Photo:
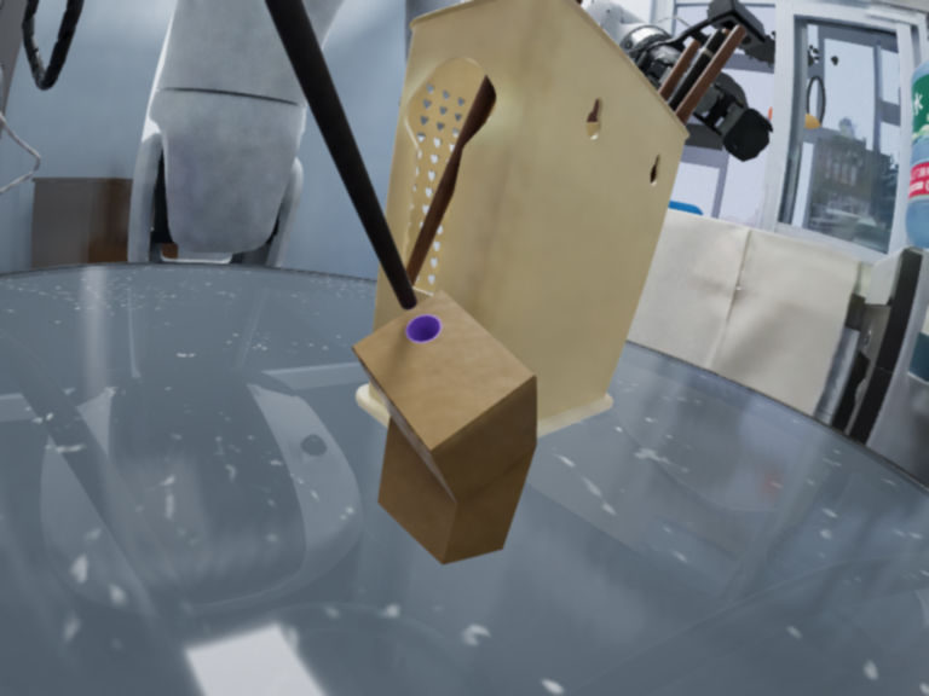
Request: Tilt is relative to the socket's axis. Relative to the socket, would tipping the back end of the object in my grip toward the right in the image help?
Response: Yes

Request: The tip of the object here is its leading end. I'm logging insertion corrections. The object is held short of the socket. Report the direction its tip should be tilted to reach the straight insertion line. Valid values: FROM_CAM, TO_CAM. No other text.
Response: FROM_CAM

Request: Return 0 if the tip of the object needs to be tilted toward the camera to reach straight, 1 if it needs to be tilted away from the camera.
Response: 1

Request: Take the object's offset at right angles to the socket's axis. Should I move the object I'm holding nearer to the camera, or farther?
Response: I should move it nearer.

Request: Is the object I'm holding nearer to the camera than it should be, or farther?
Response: It's farther than it should be.

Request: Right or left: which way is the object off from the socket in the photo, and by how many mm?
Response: Left, 1.1 mm
